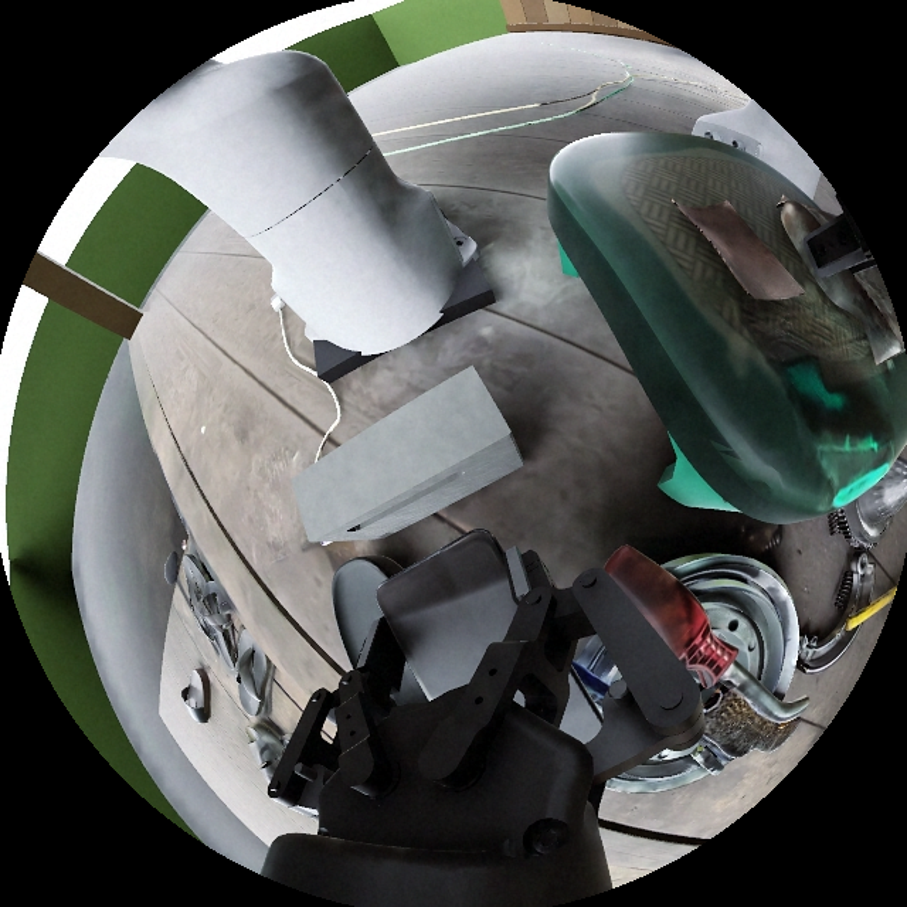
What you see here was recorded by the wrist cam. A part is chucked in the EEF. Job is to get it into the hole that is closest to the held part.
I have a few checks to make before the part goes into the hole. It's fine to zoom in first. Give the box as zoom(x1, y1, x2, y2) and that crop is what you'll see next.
zoom(270, 400, 580, 710)
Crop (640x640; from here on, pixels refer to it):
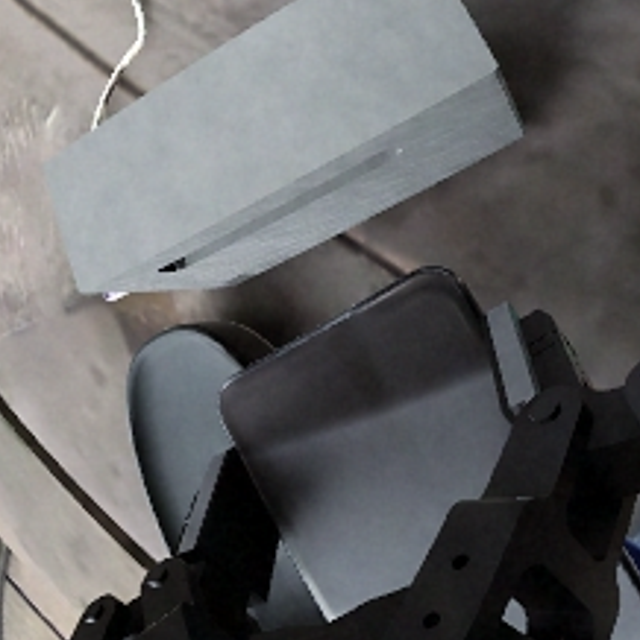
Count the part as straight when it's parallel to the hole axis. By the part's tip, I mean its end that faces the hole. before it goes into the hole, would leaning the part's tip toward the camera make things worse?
no
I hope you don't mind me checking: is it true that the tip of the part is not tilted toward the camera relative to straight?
Yes
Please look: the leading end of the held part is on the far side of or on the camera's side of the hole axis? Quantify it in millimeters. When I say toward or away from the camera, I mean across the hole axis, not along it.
Hard to tell from this view: probably between 14.0 mm to the camera's side and 1.0 mm to the camera's side. A closer look or another angle would help.
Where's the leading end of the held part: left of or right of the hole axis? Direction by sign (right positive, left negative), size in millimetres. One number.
-0.2
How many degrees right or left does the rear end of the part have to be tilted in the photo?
3° left.
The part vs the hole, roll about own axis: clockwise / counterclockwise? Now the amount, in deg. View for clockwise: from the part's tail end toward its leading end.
0°
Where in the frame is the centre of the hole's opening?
(273, 216)
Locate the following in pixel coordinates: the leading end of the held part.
(320, 326)
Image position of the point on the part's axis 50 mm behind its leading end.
(419, 509)
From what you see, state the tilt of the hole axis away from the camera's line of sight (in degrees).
76°
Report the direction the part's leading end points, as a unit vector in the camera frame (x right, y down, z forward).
[-0.47, -0.78, 0.41]
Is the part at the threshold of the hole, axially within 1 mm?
No
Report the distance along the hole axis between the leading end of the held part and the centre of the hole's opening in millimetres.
31.7 mm
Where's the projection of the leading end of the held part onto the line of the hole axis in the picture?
(321, 328)
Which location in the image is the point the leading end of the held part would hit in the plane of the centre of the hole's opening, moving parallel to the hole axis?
(269, 210)
